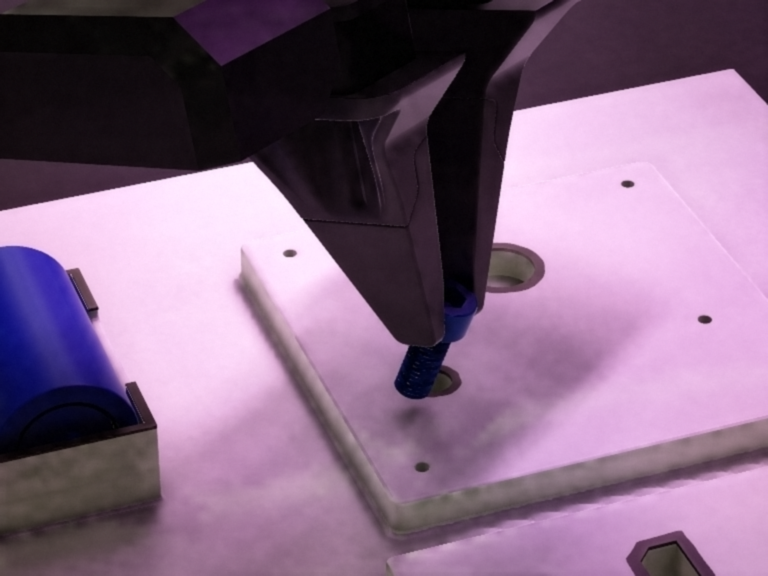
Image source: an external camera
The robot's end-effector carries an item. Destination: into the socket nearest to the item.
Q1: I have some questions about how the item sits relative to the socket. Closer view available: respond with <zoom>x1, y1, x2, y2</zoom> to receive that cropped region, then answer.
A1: <zoom>350, 270, 560, 480</zoom>
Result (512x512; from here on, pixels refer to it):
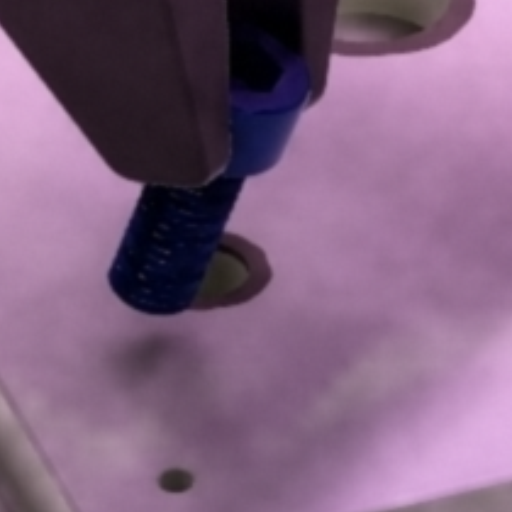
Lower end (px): (150, 287)
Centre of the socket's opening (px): (202, 269)
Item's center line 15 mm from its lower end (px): (199, 170)
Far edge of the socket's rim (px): (202, 241)
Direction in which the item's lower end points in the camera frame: [-0.29, 0.73, 0.62]
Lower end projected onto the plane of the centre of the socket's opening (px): (150, 327)
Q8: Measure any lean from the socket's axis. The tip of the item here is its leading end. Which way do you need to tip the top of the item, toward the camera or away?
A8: away
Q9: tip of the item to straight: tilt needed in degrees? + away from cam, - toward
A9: -6°
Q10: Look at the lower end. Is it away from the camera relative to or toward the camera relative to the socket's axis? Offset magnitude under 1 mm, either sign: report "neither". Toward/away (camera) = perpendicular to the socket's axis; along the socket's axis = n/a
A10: Toward
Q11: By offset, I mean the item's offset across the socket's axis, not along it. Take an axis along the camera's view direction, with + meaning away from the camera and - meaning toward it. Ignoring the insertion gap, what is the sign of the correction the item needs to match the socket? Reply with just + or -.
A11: +
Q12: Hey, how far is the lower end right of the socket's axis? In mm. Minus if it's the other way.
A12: -4.8
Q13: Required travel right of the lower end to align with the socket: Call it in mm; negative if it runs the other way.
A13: 4.8
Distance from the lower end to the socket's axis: 10.3 mm
